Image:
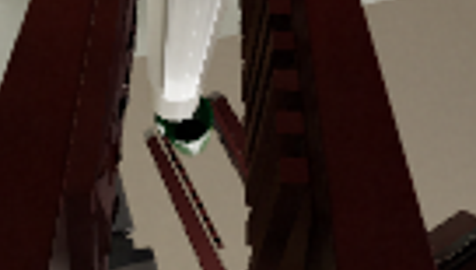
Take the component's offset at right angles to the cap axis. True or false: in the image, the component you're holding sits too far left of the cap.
True

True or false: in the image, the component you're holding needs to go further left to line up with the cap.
False

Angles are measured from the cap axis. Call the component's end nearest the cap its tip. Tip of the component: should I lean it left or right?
Right.

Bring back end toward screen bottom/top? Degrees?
Toward screen bottom, 2.0°
